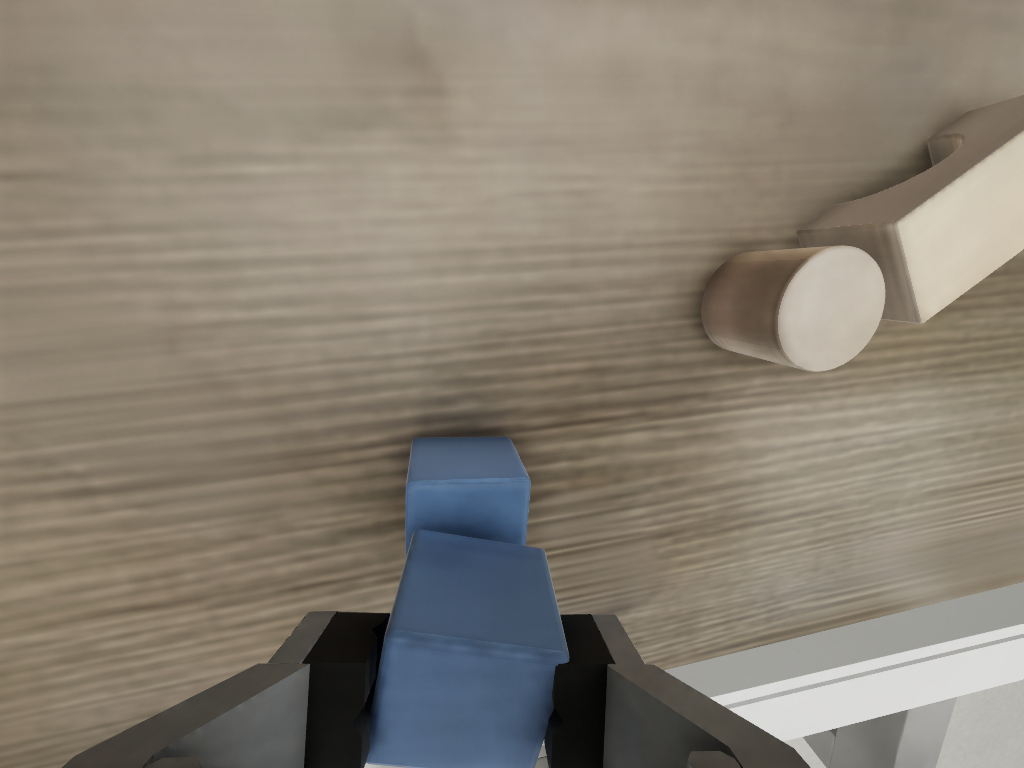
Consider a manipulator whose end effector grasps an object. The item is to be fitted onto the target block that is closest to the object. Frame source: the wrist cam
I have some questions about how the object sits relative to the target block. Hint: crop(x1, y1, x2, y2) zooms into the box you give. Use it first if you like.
crop(310, 388, 690, 768)
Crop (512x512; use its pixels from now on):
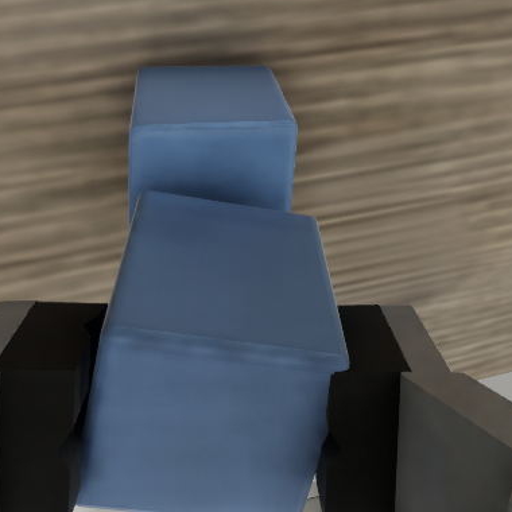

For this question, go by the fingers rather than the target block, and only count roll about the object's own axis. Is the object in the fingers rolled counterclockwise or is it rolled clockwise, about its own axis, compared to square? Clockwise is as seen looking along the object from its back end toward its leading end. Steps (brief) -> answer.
Across its leading end, its midline runs from [126, 257] to [299, 281]
Square in the fingers, that would run from [125, 268] to [301, 271]
So it's rolled about 9° clockwise
Answer: Clockwise

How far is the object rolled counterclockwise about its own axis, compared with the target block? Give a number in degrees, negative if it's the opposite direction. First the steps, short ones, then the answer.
Across its leading end, its midline runs from [126, 257] to [299, 281]
Matched to the target block, that would run from [125, 269] to [301, 270]
So it's rolled about 9° clockwise
Answer: -9

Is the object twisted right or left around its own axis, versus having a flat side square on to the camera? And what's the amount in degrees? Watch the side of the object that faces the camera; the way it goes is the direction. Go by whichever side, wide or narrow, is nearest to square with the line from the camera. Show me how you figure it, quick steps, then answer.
Across its leading end, its midline runs from [126, 257] to [299, 281]
Square to the camera, that would run from [125, 267] to [301, 272]
So it's rolled about 8° right
Answer: Right, 8°

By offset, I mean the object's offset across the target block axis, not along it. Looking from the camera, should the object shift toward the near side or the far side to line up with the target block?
Near side

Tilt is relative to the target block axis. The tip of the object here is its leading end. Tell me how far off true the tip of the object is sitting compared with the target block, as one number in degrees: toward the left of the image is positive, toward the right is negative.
-7°

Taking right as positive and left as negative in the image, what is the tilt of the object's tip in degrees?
7°
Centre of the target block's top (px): [213, 204]
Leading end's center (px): [214, 269]
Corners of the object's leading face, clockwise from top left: [139, 185], [318, 212], [281, 345], [114, 324]
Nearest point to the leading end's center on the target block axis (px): [215, 222]
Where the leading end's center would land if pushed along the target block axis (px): [212, 250]
